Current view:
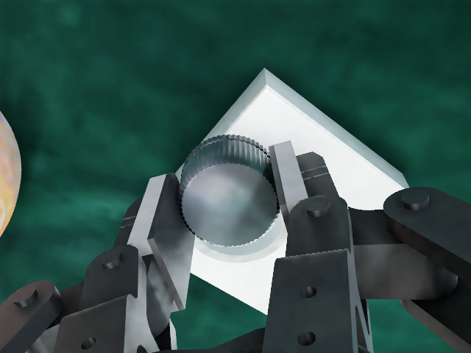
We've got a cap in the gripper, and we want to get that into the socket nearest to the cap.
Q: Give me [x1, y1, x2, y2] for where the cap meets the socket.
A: [70, 0, 360, 290]
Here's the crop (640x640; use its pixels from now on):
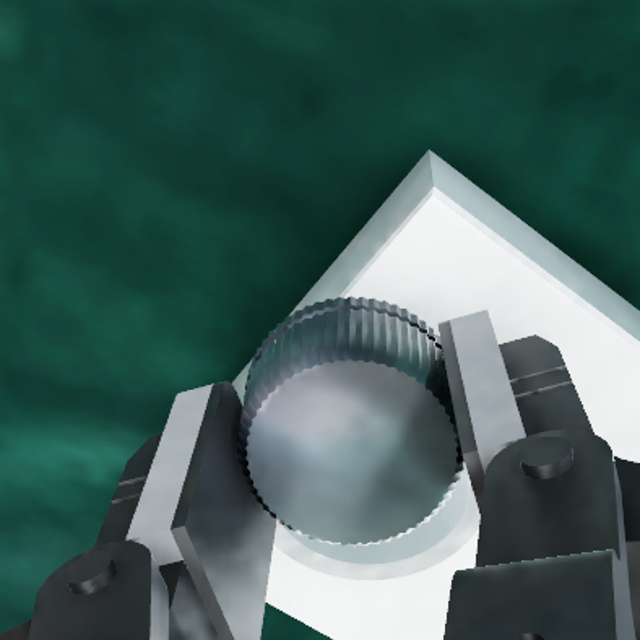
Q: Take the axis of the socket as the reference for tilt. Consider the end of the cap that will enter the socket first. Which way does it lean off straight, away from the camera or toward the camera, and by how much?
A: Away from the camera, 7°
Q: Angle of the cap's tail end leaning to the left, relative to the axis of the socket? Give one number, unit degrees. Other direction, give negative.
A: 0
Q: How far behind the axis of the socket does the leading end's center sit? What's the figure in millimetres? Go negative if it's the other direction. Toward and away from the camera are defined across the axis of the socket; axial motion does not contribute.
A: -19
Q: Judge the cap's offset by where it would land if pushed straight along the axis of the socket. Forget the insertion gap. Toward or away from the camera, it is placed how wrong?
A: Too much toward the camera
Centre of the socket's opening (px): (369, 487)
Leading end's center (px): (353, 396)
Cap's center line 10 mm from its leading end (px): (352, 430)
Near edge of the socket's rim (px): (370, 402)
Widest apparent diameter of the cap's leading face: 214 px
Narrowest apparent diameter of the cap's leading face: 191 px
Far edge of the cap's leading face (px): (352, 488)
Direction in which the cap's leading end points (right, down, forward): [0.00, -0.44, 0.90]
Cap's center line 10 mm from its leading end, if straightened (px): (352, 437)
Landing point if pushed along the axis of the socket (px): (353, 382)
